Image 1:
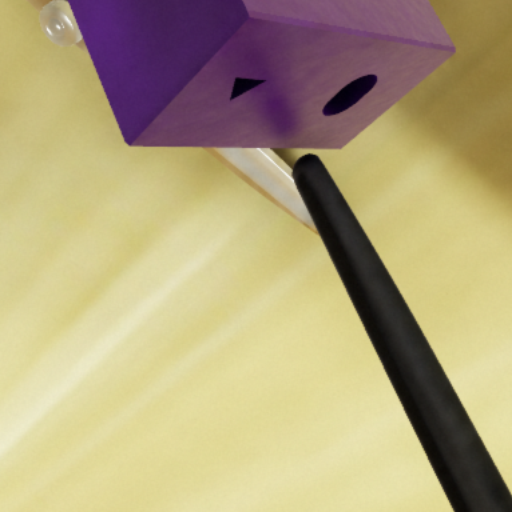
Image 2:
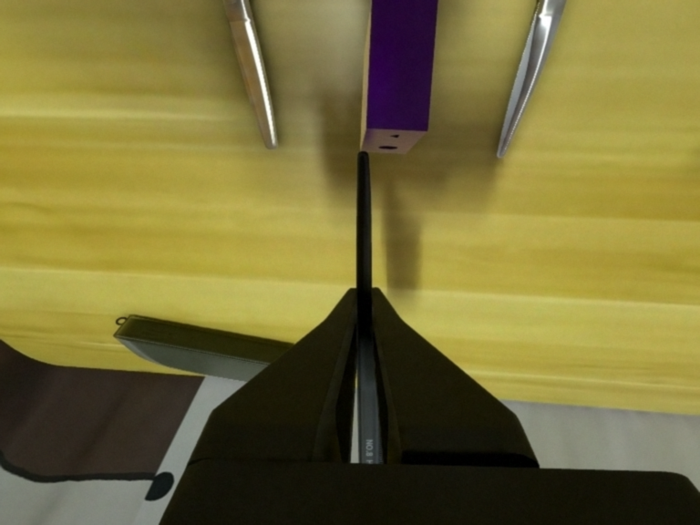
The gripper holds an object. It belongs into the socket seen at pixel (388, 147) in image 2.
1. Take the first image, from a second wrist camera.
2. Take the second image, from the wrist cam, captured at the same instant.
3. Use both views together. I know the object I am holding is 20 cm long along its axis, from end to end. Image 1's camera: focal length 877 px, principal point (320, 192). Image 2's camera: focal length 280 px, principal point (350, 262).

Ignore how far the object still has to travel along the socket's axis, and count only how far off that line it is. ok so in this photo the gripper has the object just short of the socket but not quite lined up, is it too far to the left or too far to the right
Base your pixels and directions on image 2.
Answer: too far to the left

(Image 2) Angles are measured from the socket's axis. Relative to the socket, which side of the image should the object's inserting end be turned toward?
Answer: Right

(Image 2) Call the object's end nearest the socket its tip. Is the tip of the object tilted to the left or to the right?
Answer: The tip is tilted to the left.
